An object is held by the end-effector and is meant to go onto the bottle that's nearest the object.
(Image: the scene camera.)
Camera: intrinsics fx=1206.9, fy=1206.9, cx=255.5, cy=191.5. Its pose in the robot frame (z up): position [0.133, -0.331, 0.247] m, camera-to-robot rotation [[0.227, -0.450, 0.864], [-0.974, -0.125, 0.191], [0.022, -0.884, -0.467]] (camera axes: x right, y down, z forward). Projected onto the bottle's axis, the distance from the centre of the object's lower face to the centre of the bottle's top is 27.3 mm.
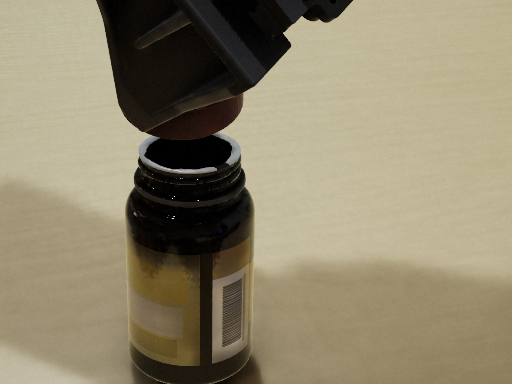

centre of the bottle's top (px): [189, 149]
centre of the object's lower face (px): [181, 98]
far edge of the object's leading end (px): [181, 60]
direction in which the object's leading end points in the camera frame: [-0.03, 0.71, 0.70]
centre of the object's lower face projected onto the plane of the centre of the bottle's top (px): [182, 173]

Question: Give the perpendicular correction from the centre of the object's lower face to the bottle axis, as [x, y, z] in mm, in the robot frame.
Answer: [18.6, 2.7, 0.0]

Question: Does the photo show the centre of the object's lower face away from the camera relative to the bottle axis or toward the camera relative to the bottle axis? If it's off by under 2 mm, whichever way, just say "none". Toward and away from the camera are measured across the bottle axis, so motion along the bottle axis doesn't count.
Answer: toward

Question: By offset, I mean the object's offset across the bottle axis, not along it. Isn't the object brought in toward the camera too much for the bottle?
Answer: Yes

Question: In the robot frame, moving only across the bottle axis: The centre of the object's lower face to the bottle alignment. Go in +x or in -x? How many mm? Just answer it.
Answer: 19 mm +x

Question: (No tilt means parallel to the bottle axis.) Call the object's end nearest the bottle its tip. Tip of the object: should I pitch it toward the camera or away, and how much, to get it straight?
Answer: Toward, 17°

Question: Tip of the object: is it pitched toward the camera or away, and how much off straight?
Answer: Away, 17°

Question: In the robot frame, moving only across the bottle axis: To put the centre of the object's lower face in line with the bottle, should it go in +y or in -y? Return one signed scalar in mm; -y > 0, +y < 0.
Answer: -3

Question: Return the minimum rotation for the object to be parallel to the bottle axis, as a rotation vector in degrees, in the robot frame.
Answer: [-4, 16, 0]

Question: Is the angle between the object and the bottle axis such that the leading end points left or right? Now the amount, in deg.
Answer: 0°
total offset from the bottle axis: 19 mm
